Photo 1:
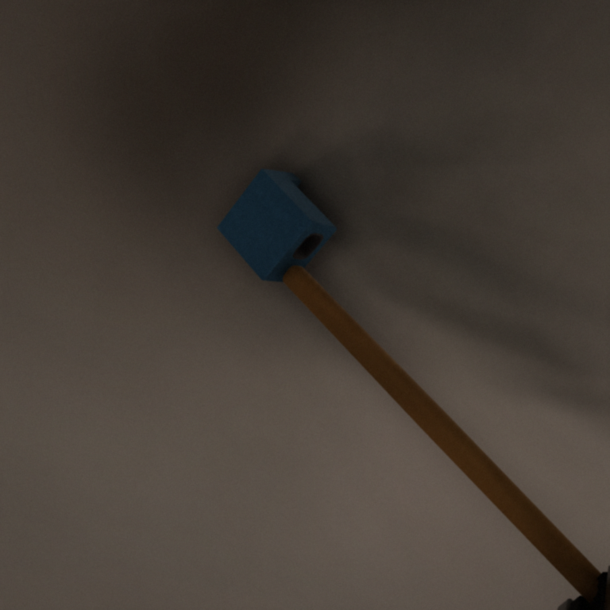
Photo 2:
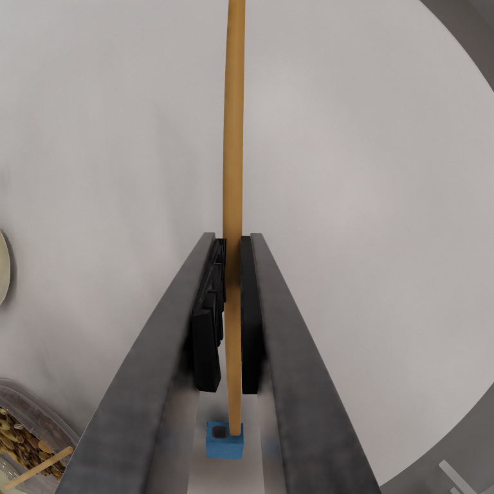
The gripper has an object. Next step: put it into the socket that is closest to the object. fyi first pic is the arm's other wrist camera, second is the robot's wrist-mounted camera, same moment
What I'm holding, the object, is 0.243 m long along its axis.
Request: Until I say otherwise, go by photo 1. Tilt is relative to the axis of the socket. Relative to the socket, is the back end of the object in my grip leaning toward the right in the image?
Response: Yes
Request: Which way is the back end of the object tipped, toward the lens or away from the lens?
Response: Toward the lens
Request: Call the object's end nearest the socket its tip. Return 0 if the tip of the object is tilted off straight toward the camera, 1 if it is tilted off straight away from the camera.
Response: 1
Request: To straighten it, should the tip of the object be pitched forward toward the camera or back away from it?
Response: The tip should be pitched forward toward the camera.
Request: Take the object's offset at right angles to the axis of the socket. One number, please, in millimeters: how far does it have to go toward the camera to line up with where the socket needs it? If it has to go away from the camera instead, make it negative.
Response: +2.9 mm
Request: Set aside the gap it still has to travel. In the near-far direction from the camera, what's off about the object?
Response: It's too far from the camera.
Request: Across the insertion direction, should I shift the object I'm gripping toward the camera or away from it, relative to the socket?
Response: I should shift it toward the camera.
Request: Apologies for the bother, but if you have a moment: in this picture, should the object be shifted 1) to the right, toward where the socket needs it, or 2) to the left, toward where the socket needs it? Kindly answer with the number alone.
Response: 1
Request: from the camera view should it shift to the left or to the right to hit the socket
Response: to the right
